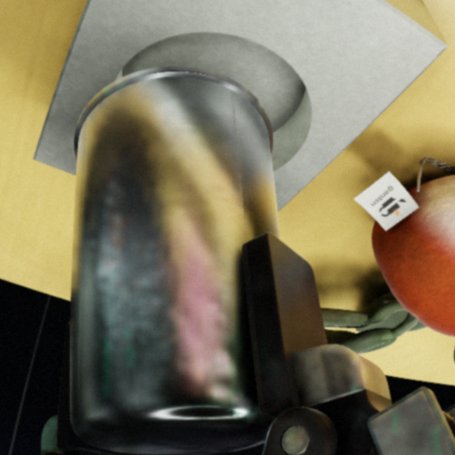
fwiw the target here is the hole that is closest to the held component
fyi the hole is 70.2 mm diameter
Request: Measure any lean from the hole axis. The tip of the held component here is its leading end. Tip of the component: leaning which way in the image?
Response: Left

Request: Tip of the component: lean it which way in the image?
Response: Right

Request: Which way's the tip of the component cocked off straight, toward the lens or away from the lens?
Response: Away

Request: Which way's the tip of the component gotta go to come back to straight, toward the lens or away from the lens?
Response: Toward

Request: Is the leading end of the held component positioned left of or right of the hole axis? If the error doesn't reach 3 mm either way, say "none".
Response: left

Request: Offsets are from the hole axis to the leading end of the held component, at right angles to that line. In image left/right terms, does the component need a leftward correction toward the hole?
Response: No

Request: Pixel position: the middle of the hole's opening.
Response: (209, 119)

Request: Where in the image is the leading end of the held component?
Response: (173, 147)

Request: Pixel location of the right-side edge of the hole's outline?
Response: (308, 134)

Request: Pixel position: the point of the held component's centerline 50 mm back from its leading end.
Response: (177, 283)

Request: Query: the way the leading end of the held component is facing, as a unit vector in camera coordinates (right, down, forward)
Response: [-0.03, -0.76, 0.65]

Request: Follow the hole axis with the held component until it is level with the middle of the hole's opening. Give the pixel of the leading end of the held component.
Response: (178, 118)
